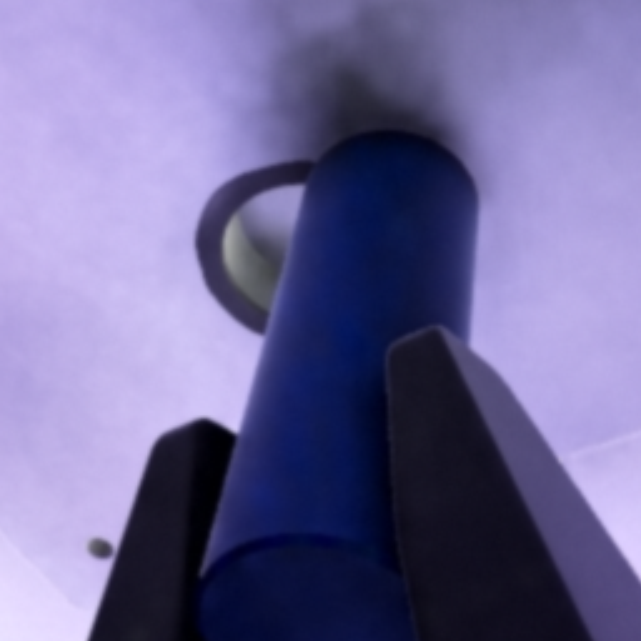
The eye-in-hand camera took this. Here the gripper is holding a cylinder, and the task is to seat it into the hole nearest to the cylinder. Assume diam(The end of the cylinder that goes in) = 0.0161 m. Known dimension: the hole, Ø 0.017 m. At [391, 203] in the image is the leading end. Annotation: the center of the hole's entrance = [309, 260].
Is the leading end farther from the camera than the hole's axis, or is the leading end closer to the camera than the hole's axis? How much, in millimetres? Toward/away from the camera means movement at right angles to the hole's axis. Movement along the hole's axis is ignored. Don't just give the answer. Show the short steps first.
Leading end at [391, 203], hole at [309, 260]
Gap along the axis ≈ 0.2 mm
Pushed straight in, it lands at [391, 202]
Its miss has a component of 74.0 px closer to the camera
Scale that way ≈ 8.75 px/mm
Offset = 74.0 / 8.75 = 8.5 mm
Answer: closer, 8.5 mm

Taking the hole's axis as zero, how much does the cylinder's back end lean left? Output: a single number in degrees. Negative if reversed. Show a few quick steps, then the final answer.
Leading end at [391, 203]
30 mm back along its center line: [355, 421]
If it were straight, that would be at [351, 423]
The difference has a component of 3.7 px right
At about 13.59 px/mm, that's 3.7 / 13.59 = 0.3 mm
Its back end leans asin(0.3 / 30) = 1° that way, so its leading end points left
Answer: -1
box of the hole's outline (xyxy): [221, 184, 399, 331]
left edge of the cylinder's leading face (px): [305, 185]
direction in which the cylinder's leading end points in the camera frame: [0.17, -0.56, 0.81]
